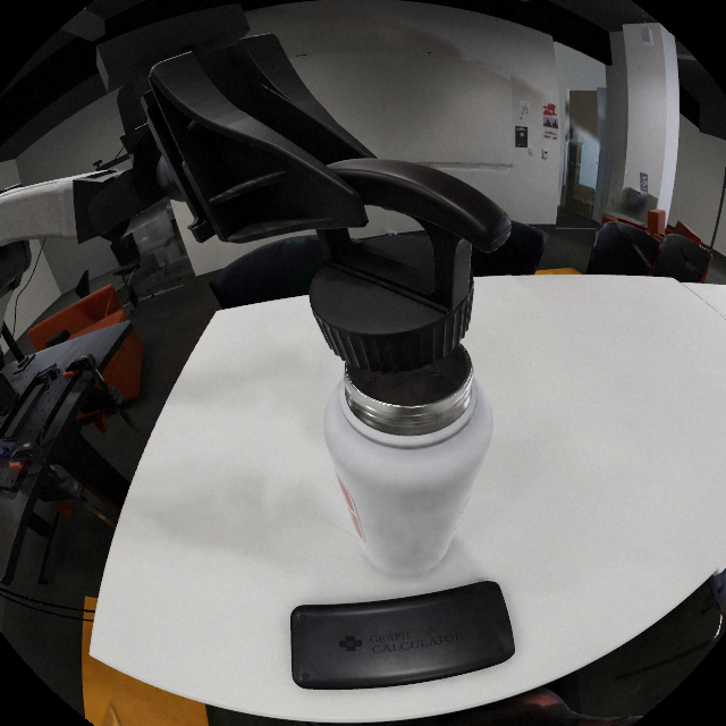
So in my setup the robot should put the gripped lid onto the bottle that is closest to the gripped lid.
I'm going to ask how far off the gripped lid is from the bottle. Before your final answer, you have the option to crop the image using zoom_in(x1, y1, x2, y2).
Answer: zoom_in(200, 80, 620, 500)
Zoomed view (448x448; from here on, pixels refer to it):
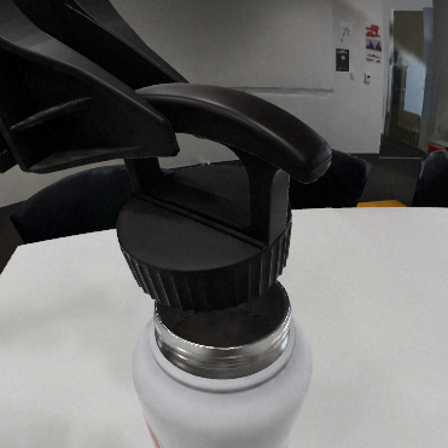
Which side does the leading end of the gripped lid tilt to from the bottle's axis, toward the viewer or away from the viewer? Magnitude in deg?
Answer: away, 11.7°
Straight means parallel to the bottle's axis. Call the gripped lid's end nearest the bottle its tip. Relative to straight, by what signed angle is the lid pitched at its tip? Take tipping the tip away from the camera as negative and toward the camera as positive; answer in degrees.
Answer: -11.7°
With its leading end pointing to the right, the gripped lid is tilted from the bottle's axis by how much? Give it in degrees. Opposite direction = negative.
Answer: +4.3
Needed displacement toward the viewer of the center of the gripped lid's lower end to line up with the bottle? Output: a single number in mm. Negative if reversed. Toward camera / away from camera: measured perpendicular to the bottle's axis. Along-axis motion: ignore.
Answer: +15.1
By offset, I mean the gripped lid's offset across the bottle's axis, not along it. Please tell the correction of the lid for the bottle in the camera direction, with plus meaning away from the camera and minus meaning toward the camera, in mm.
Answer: -15.1 mm
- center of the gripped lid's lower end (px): (208, 248)
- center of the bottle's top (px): (222, 298)
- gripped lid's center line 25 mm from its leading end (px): (200, 200)
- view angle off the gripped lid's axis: 48.0°
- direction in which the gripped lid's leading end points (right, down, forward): [0.19, 0.62, 0.76]
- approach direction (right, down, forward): [0.10, 0.77, 0.63]
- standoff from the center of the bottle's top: 15.0 mm
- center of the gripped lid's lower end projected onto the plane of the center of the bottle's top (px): (210, 277)
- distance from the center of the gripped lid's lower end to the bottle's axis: 15.9 mm
